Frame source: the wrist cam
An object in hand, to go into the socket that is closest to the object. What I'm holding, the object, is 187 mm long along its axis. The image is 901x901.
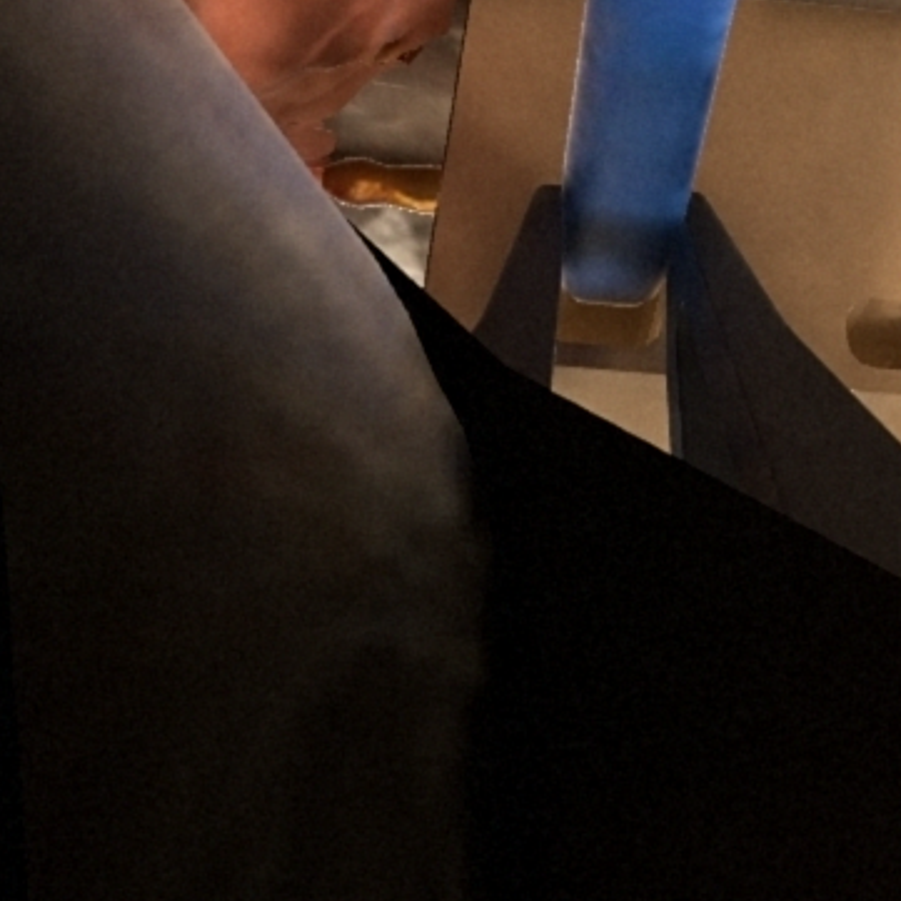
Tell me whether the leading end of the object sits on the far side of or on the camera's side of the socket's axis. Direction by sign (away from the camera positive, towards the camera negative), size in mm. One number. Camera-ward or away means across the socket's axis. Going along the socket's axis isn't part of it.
+1.9
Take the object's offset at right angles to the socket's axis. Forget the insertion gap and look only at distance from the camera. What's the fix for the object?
Move it toward the camera.
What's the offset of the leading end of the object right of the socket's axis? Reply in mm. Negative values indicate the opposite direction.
+0.5
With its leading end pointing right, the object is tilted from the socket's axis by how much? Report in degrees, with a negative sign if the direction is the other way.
-1
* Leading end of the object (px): [606, 289]
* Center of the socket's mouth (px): [600, 309]
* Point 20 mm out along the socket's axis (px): [611, 244]
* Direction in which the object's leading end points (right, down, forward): [-0.10, 0.49, 0.86]
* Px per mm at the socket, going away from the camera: 6.2
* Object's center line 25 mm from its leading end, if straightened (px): [621, 203]
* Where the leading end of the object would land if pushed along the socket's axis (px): [605, 298]
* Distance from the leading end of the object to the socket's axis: 1.9 mm
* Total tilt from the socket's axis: 1 deg
